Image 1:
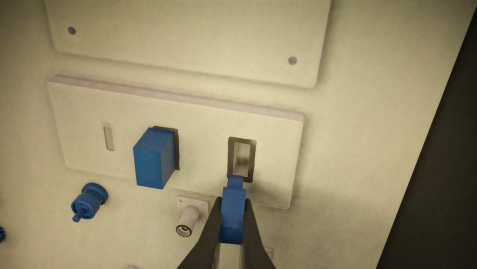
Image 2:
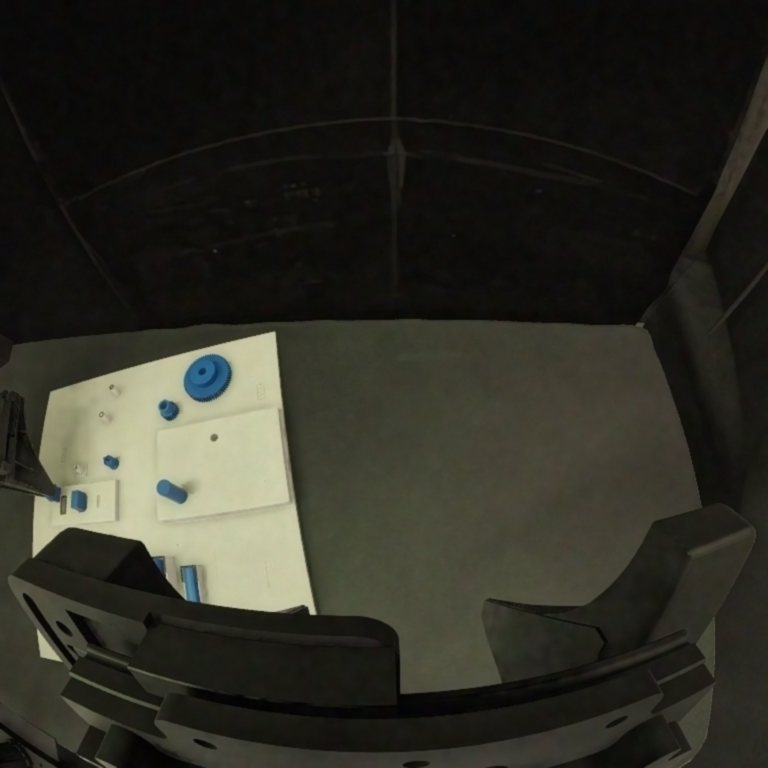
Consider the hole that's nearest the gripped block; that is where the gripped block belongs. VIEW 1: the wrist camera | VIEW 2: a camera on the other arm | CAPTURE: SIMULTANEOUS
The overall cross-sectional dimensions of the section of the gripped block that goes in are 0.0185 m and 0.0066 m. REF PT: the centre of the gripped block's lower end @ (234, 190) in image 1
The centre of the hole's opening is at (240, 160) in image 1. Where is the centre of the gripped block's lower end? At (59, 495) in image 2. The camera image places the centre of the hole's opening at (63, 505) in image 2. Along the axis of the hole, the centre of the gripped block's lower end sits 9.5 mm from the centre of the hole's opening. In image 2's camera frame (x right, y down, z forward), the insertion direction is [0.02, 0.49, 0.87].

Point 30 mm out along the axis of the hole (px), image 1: (225, 206)
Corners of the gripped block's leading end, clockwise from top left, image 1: (228, 174), (243, 175), (240, 205), (225, 204)
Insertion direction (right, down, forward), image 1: [0.21, -0.54, 0.82]
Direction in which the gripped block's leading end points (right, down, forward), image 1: [0.06, -0.58, 0.81]
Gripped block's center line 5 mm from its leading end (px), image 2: (56, 494)
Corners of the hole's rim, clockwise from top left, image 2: (61, 497), (65, 497), (65, 512), (61, 512)
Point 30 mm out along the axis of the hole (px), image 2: (47, 498)
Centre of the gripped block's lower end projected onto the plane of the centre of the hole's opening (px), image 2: (64, 497)
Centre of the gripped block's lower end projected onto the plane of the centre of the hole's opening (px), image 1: (238, 177)
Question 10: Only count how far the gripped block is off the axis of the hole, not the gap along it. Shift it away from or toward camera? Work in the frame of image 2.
Toward
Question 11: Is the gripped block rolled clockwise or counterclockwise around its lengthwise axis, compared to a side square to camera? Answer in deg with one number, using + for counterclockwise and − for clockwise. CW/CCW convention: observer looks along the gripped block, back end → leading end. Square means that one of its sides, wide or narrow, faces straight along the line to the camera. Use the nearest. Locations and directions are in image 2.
+16.2
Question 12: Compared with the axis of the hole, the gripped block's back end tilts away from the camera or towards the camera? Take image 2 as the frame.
Away
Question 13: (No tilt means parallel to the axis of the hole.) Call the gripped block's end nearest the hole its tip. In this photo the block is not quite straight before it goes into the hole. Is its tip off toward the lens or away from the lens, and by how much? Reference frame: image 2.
Toward the lens, 8.8°
